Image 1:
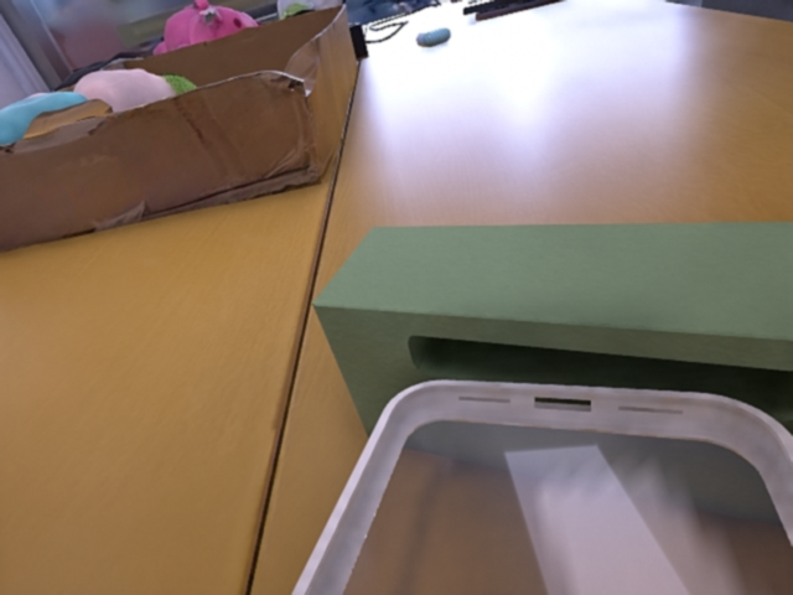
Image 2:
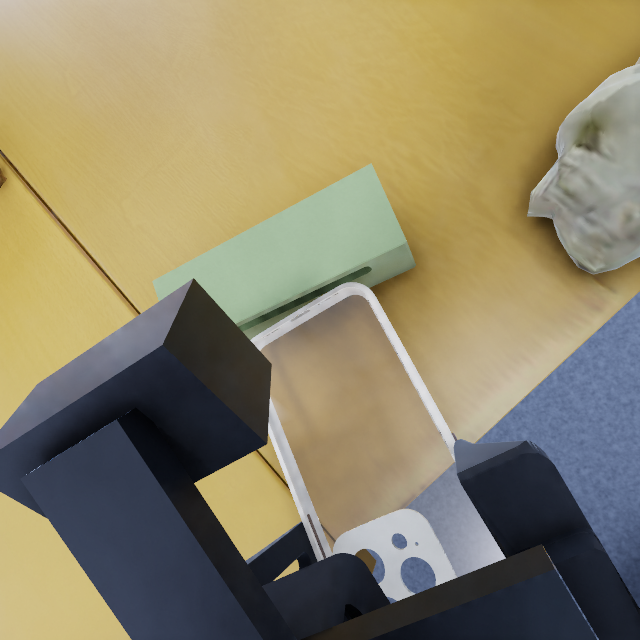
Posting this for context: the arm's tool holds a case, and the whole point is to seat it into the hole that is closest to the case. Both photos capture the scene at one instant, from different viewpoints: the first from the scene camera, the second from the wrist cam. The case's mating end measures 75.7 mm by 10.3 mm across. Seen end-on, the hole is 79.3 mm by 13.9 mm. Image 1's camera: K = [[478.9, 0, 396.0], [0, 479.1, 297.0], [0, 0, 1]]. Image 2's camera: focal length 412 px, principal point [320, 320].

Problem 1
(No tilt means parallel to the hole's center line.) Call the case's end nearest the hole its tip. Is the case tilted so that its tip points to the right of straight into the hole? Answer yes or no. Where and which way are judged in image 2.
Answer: no
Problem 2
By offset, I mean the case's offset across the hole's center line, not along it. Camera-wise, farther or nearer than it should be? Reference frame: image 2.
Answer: Farther
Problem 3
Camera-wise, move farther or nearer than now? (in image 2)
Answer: Nearer
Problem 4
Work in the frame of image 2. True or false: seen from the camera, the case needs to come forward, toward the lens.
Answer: True
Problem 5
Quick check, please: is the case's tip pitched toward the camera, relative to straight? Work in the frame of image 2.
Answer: No
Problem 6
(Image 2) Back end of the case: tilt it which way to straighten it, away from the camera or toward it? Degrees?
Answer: Away from the camera, 11°
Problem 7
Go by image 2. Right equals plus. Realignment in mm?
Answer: 1.7 mm
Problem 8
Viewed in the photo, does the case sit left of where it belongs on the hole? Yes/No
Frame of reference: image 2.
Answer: Yes
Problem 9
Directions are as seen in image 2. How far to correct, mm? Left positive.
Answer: -1.7 mm
